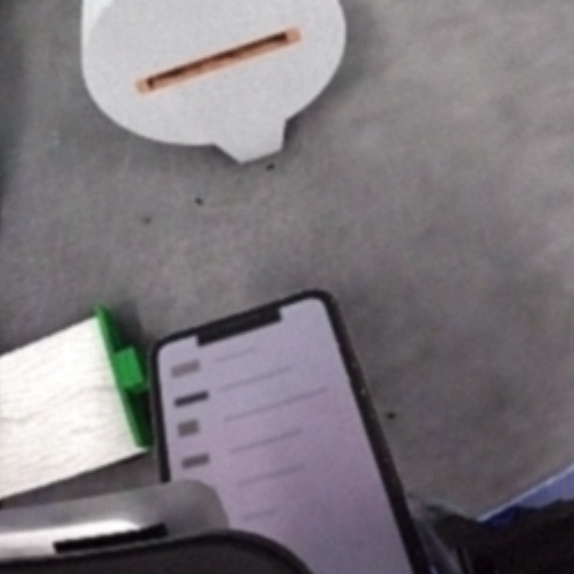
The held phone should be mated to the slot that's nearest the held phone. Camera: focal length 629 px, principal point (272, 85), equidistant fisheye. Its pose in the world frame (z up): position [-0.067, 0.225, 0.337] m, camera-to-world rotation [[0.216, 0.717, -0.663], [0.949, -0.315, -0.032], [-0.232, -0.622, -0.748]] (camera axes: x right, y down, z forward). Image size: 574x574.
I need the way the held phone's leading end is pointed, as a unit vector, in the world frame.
[-0.97, -0.04, -0.24]
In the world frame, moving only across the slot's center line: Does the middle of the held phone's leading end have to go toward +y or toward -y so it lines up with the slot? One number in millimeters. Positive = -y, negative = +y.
-15
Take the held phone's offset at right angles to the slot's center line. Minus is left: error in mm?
-15 mm
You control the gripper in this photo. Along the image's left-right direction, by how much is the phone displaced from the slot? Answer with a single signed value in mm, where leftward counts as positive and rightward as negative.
+15 mm
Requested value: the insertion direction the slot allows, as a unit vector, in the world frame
[-1.00, 0.00, 0.00]
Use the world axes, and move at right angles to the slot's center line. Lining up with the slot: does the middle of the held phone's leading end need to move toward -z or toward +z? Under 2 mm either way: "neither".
-z
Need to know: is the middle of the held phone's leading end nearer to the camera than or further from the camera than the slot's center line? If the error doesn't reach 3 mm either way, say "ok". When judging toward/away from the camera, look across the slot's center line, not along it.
ok
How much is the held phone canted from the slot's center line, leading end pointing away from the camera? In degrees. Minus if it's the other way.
14
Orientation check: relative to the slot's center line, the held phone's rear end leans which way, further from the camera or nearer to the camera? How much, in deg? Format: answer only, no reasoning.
14° nearer
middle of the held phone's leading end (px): (238, 316)
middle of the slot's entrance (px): (217, 61)
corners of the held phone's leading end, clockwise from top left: (156, 335), (317, 283), (322, 295), (164, 345)
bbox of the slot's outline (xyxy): [147, 34, 288, 87]
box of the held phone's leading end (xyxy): [156, 283, 322, 345]
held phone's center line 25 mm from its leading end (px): (249, 367)
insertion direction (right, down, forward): [-0.22, -0.72, 0.66]
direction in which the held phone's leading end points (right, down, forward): [-0.19, -0.53, 0.82]
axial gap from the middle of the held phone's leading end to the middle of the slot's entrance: 145 mm
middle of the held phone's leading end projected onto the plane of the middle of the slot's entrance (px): (189, 65)
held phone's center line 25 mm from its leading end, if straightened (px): (251, 374)
